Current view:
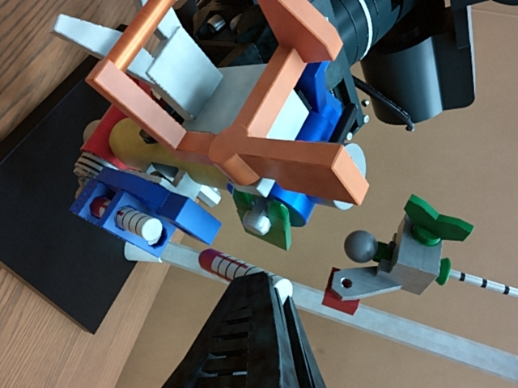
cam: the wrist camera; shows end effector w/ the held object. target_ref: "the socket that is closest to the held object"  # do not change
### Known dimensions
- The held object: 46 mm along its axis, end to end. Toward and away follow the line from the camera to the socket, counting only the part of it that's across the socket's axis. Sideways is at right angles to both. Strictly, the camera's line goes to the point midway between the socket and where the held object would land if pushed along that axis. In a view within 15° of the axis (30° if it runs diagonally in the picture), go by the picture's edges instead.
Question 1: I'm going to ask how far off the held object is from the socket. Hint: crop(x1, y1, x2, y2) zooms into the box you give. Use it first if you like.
crop(110, 170, 280, 340)
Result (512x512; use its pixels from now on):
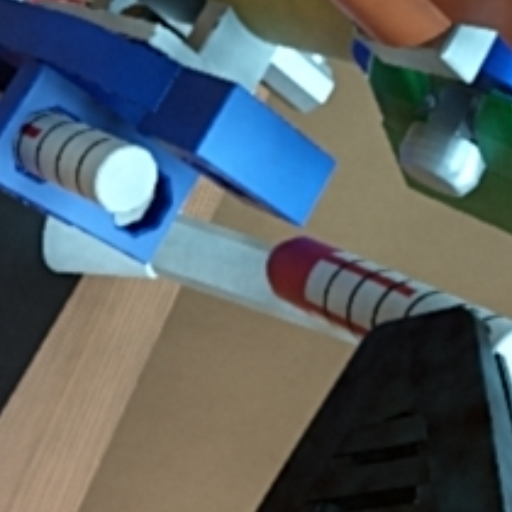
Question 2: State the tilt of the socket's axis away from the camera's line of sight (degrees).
39
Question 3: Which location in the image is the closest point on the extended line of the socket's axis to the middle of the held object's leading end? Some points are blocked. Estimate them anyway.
(294, 269)
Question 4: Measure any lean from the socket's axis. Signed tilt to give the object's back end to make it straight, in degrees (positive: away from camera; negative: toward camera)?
+12°
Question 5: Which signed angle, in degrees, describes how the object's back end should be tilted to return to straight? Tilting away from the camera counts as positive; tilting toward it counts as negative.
+12°
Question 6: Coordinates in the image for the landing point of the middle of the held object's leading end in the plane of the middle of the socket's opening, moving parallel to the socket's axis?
(134, 197)
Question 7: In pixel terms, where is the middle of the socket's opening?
(142, 202)
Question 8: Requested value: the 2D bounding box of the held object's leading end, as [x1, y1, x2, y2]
[260, 235, 311, 292]
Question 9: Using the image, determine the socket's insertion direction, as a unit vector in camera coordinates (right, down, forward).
[-0.75, -0.19, 0.63]
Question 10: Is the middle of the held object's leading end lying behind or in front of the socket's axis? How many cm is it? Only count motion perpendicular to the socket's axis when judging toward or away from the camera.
0.18 cm in front
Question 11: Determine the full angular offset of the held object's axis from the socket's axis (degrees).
12
